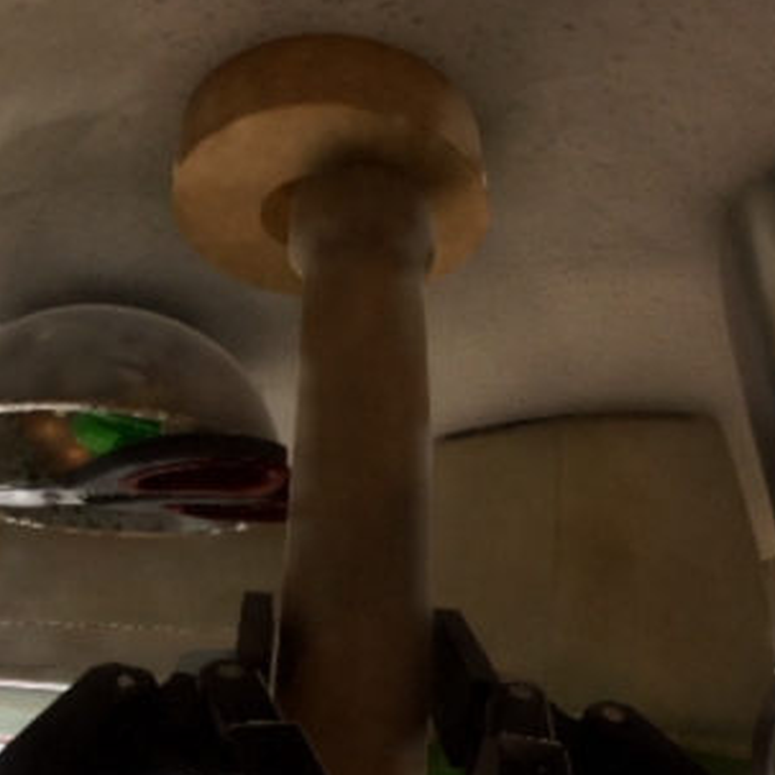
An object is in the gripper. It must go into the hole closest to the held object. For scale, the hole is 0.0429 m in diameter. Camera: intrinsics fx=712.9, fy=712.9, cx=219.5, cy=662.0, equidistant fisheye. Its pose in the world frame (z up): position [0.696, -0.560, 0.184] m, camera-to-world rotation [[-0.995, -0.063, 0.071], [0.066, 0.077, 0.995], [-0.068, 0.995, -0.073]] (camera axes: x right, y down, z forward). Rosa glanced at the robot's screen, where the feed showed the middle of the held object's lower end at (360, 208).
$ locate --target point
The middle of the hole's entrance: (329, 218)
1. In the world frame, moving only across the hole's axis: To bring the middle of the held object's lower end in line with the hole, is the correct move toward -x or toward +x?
+x
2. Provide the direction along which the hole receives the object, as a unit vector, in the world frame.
[0.00, 0.00, -1.00]
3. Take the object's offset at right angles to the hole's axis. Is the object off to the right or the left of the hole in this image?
The right
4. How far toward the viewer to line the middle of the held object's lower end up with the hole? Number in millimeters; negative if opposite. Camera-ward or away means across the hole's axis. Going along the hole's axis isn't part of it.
-11.6
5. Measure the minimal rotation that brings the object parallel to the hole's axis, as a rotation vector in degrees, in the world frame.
[0, 0, 0]
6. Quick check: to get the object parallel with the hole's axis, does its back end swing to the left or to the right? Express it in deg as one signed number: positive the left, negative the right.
0.0
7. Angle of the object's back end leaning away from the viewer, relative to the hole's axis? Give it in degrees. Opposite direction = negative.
0.1
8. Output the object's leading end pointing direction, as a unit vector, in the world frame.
[0.00, 0.00, -1.00]
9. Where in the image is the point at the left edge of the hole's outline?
(259, 218)
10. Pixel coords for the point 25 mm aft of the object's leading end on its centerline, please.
(362, 274)
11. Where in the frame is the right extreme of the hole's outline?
(400, 220)
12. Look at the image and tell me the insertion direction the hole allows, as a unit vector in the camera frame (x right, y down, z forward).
[0.07, -1.00, 0.07]
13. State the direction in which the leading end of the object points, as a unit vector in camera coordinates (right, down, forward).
[0.07, -1.00, 0.07]
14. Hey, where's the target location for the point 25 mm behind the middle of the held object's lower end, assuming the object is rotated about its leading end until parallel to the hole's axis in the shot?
(362, 274)
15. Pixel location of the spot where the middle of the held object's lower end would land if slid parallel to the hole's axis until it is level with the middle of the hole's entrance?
(360, 194)
